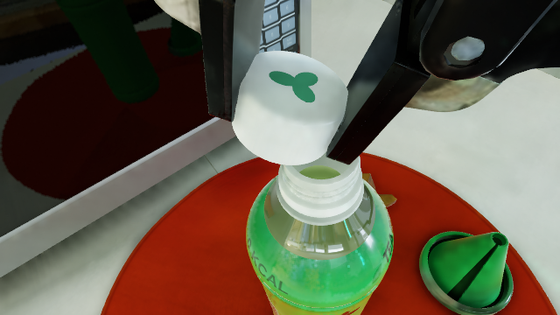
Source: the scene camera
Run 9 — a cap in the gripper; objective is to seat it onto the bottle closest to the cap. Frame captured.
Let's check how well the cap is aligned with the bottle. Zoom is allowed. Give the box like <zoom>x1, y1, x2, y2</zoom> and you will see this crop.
<zoom>160, 20, 440, 300</zoom>
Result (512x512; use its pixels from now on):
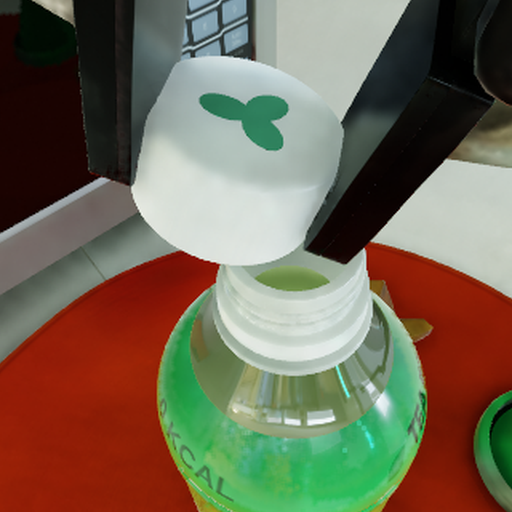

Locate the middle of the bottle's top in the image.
(293, 242)

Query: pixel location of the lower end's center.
(223, 193)

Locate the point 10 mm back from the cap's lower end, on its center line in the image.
(238, 148)

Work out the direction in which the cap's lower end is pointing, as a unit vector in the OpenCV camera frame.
[-0.23, 0.61, 0.76]

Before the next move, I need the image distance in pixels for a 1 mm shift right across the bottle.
5.6

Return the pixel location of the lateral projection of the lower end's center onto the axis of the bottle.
(295, 190)

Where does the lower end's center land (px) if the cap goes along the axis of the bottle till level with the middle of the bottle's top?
(228, 245)

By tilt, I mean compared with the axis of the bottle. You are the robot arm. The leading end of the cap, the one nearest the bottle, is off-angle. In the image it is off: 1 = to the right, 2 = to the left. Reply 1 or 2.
2
